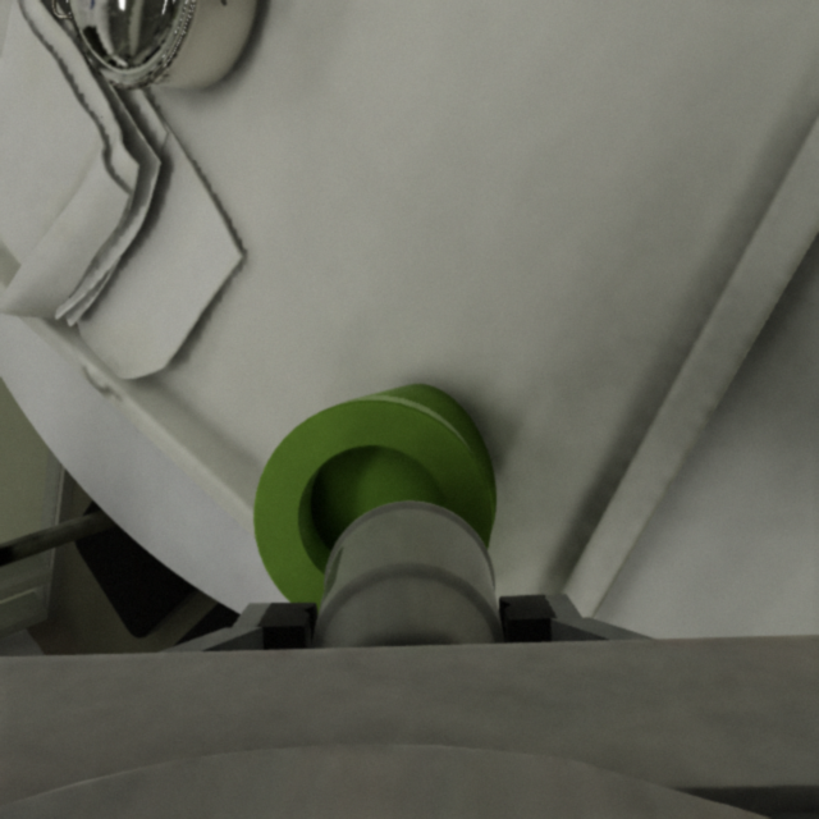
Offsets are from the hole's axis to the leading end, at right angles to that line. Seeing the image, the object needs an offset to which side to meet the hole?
The left

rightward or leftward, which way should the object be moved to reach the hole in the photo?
leftward

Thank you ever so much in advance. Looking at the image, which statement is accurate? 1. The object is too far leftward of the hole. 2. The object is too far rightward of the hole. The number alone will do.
2

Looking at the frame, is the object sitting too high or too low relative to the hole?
Too low

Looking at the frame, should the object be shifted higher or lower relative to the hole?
Higher
